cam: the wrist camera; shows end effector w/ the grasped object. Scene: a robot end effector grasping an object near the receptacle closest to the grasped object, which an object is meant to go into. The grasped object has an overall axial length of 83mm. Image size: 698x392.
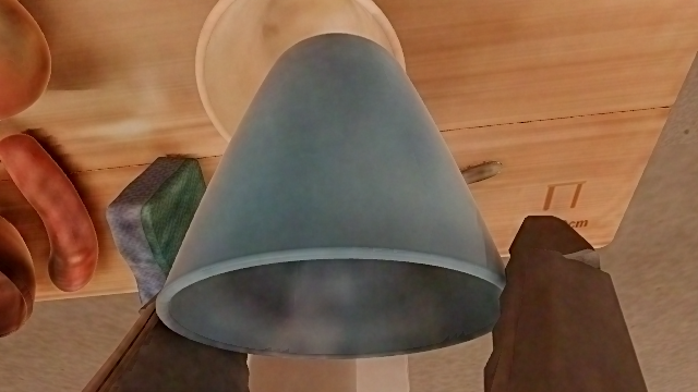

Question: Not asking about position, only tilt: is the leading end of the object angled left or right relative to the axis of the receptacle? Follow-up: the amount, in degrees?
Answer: 2 degrees left
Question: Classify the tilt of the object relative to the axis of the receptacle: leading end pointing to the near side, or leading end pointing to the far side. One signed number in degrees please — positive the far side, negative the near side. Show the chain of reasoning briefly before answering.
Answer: Leading end at (337, 91)
50 mm back along its center line: (338, 210)
If it were straight, that would be at (339, 170)
The difference has a component of 45.4 px to the far side
At about 2.93 px/mm, that's 45.4 / 2.93 = 15.5 mm
Its back end leans asin(15.5 / 50) = 18° that way, so its leading end points to the near side
Final answer: -18
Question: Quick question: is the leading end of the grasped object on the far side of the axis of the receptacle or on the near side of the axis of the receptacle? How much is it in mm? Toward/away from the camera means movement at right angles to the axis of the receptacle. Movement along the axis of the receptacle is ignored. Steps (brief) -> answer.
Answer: Leading end at (337, 91), receptacle at (302, 90)
Gap along the axis ≈ 25.6 mm
Pushed straight in, it lands at (337, 66)
Its miss has a component of 28.3 px to the near side
Scale that way ≈ 2.31 px/mm
Offset = 28.3 / 2.31 = 12.3 mm
Final answer: 12.3 mm to the near side
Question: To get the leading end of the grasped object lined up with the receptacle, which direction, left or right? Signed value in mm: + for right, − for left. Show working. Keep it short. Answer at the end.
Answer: Leading end at (337, 91), receptacle at (302, 90)
Gap along the axis ≈ 25.6 mm
Pushed straight in, it lands at (337, 66)
Its miss has a component of 32.7 px right
Scale that way ≈ 2.4 px/mm
Offset = 32.7 / 2.4 = 13.6 mm
Final answer: -13.6
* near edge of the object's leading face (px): (346, 30)
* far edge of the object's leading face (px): (331, 136)
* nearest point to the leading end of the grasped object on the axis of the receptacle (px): (298, 118)
